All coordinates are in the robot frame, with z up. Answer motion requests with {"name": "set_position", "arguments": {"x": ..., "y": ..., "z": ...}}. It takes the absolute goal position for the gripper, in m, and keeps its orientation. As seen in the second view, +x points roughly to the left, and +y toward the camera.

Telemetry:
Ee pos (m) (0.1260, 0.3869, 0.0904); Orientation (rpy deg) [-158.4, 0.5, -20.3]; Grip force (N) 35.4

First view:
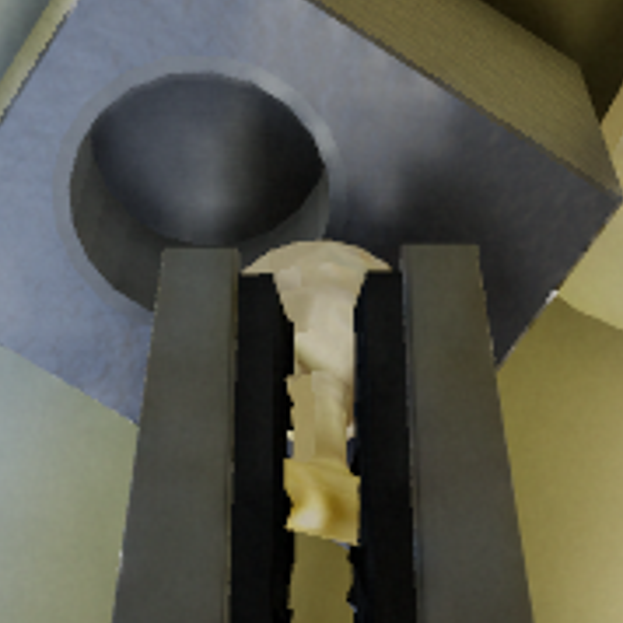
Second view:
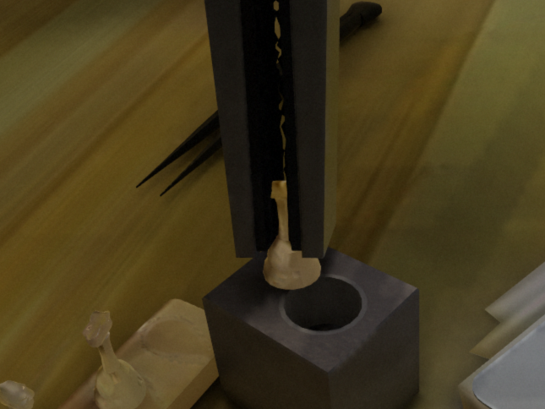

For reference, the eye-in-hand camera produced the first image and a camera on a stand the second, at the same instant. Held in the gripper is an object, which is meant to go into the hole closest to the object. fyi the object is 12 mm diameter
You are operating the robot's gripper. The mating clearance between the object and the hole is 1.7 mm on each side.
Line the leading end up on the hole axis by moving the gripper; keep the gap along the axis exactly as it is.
{"name": "set_position", "arguments": {"x": 0.1222, "y": 0.3970, "z": 0.0904}}
